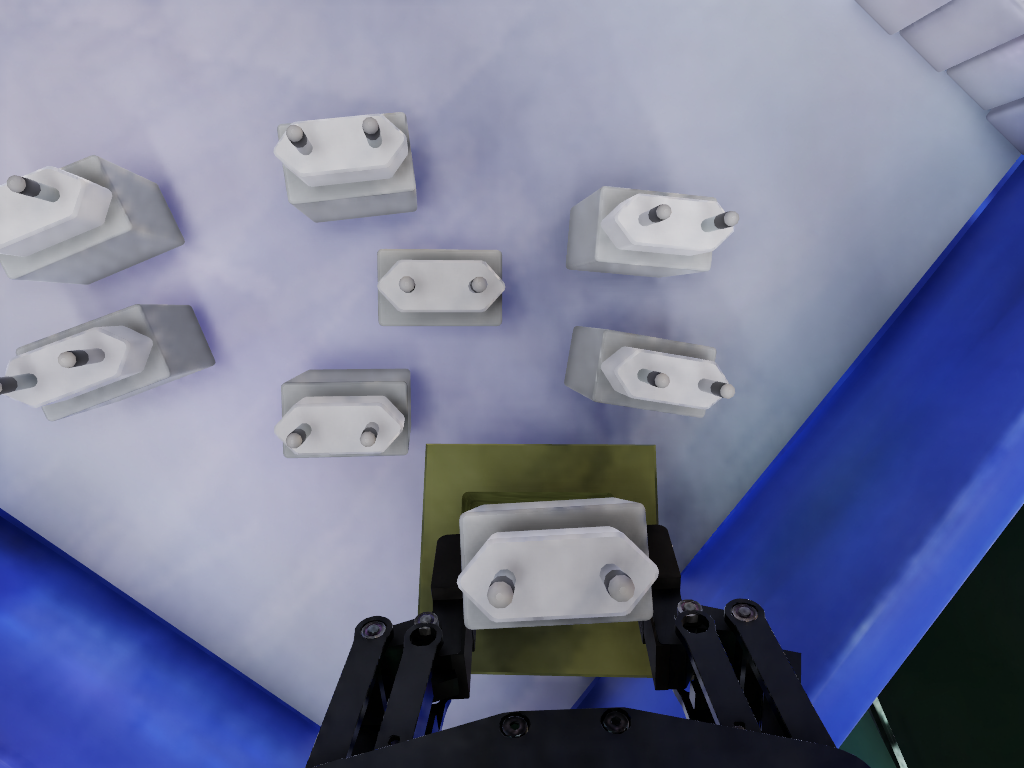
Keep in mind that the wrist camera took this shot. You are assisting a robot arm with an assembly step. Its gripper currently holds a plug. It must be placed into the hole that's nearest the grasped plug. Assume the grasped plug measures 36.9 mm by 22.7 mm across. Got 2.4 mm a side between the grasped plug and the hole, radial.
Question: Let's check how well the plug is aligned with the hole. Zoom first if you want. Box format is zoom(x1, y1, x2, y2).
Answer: zoom(330, 280, 700, 650)
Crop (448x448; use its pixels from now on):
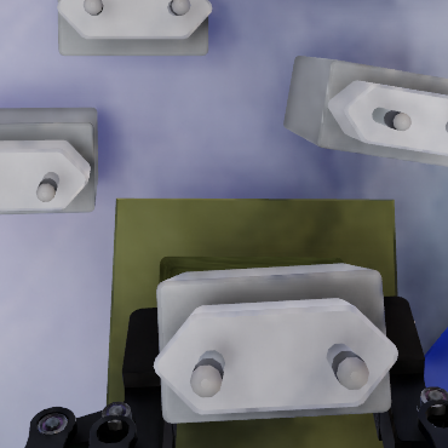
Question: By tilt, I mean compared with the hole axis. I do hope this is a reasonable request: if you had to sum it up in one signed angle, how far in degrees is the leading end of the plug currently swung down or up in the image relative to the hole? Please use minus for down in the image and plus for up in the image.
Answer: +9°
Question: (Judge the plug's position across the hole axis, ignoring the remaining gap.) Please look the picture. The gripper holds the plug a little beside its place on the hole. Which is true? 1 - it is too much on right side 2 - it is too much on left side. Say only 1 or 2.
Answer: 1
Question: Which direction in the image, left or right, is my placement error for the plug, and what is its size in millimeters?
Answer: Right, 4 mm
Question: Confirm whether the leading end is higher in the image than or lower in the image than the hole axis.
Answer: lower
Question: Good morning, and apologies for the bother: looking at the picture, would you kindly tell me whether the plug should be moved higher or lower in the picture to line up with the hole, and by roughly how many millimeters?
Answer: Higher, by 1 mm
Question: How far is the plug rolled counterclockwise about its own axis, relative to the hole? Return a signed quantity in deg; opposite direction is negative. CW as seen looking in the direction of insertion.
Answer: 4
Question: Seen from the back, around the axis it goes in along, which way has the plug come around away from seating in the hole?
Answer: Counterclockwise
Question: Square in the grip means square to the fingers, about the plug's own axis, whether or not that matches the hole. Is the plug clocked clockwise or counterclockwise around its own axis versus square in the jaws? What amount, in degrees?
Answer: 0°
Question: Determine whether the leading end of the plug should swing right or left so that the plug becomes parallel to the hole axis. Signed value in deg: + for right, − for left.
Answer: 1
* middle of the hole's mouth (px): (251, 318)
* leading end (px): (267, 321)
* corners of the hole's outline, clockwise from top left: (159, 256), (344, 257), (347, 384), (155, 381)
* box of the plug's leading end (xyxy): [178, 262, 357, 379]
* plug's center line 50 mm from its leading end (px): (272, 347)
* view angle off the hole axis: 4°
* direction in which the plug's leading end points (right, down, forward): [0.03, 0.13, 0.99]
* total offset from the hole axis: 4 mm
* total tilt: 9°
